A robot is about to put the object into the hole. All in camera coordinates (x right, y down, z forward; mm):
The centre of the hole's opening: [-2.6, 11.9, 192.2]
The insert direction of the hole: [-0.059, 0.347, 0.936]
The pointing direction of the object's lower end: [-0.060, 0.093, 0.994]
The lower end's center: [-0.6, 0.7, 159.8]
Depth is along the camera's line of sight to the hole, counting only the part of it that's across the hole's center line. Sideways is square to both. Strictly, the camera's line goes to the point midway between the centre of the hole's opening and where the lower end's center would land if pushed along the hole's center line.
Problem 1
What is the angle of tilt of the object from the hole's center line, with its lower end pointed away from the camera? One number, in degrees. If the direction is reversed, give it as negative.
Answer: 15

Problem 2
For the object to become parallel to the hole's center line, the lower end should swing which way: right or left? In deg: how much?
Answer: 2 deg right

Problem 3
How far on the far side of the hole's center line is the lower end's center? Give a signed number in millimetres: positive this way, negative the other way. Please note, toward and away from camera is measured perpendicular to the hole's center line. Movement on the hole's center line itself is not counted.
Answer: -1
